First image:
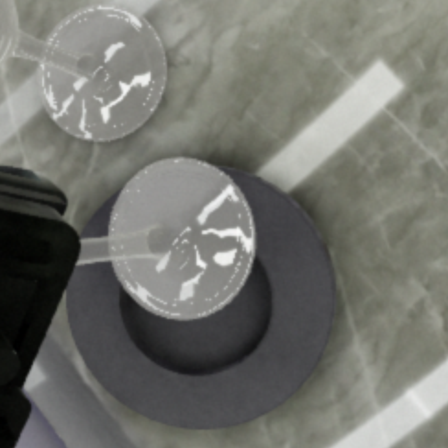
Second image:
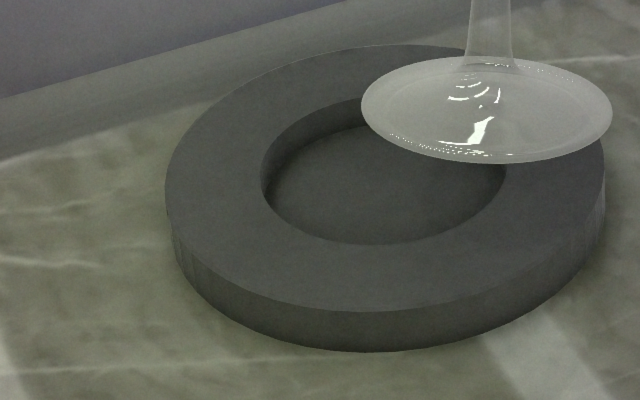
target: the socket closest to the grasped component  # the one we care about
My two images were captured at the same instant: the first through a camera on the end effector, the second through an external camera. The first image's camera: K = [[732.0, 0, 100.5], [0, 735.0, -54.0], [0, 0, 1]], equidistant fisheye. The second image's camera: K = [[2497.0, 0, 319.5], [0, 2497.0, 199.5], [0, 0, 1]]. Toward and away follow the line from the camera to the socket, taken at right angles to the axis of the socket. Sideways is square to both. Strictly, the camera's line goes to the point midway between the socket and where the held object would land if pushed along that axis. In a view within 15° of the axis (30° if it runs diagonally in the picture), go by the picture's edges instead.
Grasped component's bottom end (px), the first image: (180, 239)
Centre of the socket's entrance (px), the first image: (193, 301)
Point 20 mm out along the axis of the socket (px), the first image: (181, 310)
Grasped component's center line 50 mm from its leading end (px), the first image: (111, 247)
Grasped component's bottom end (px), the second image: (486, 112)
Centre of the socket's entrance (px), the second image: (383, 167)
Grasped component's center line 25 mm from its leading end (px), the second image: (490, 25)
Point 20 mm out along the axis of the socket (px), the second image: (377, 107)
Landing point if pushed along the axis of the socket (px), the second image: (490, 180)
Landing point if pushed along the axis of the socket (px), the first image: (193, 233)

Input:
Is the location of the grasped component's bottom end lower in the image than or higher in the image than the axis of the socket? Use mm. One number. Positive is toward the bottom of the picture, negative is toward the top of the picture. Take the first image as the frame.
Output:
-26.3

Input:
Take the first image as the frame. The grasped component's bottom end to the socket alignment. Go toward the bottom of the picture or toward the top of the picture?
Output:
Down

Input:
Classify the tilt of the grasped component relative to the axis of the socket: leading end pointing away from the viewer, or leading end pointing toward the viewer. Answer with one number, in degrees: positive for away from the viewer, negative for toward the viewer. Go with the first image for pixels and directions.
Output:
-10.5

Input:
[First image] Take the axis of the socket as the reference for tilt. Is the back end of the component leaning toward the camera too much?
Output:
No

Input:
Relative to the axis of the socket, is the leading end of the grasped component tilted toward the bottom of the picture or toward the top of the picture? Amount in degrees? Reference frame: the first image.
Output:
Down, 7.8°

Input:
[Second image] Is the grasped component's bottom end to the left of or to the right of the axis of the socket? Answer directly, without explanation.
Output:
Right
